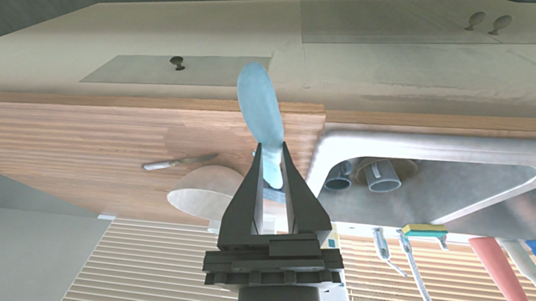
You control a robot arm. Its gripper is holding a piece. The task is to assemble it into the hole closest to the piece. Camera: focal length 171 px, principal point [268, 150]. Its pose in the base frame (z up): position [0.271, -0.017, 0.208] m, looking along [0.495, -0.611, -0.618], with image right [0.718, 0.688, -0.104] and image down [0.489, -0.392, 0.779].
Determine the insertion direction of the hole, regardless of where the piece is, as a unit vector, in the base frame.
[0.76, -0.65, 0.00]
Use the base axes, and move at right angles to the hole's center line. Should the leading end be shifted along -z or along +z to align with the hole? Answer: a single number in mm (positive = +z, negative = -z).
0.1
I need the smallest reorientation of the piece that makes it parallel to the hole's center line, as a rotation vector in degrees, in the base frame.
[-9, -11, 3]
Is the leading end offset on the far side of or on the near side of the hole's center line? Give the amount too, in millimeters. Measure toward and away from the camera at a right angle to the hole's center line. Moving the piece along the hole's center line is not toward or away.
Unclear from this view: probably between 5.0 mm to the near side and 5.0 mm to the far side. A closer look or another angle would help.
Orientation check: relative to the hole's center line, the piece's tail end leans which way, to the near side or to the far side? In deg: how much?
near side, 15 degrees
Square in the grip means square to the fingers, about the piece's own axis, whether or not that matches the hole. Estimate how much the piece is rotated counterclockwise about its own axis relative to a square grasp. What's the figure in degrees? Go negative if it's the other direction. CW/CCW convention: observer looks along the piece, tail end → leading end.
-23
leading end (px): [274, 187]
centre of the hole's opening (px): [274, 188]
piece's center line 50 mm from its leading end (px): [273, 181]
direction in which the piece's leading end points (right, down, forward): [0.07, 0.41, 0.91]
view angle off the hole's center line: 27 degrees
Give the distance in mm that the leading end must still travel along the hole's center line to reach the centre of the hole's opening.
Hard to tell from this far: about 0 to 7 mm. A closer look would settle it.
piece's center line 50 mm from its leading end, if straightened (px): [272, 175]
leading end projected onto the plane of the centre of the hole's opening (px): [274, 188]
